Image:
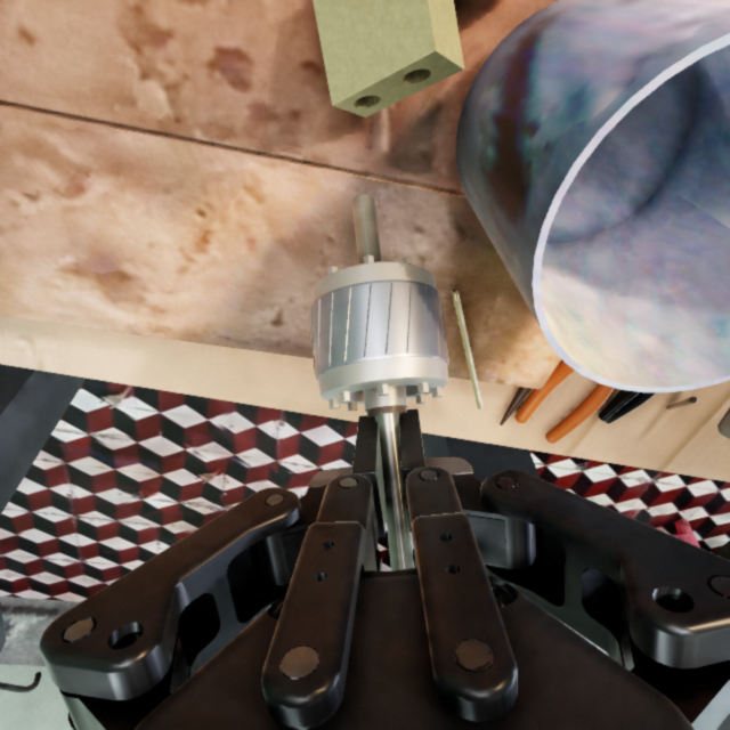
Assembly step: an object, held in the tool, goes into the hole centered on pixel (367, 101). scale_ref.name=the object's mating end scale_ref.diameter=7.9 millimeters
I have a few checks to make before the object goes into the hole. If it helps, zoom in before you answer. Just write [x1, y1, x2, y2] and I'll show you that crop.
[200, 70, 490, 360]
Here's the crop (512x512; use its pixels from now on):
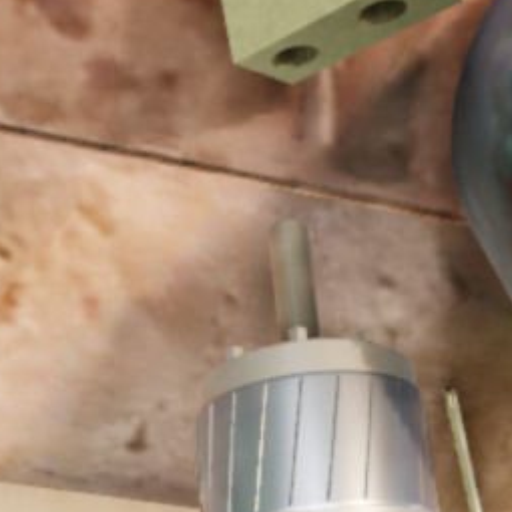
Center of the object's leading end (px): [287, 227]
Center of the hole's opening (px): [295, 57]
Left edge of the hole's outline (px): [271, 62]
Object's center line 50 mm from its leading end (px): [313, 462]
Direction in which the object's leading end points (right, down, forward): [-0.10, -0.97, 0.21]
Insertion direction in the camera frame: [-0.18, -0.98, -0.08]
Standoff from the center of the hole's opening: 28.4 mm
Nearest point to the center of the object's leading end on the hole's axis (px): [321, 207]
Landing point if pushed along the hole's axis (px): [261, 85]

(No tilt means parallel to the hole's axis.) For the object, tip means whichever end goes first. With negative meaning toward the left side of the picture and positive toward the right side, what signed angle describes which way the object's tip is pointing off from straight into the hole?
+3°

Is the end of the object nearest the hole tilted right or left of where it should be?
right

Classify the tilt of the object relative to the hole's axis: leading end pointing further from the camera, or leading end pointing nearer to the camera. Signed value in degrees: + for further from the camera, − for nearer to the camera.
17

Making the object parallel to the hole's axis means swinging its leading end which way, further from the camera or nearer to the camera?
Nearer

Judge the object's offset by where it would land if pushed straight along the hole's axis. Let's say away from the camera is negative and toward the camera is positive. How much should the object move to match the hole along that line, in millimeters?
+9.8 mm

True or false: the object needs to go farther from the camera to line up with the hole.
False

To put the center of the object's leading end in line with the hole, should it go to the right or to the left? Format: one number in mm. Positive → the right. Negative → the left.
7.3
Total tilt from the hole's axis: 17°
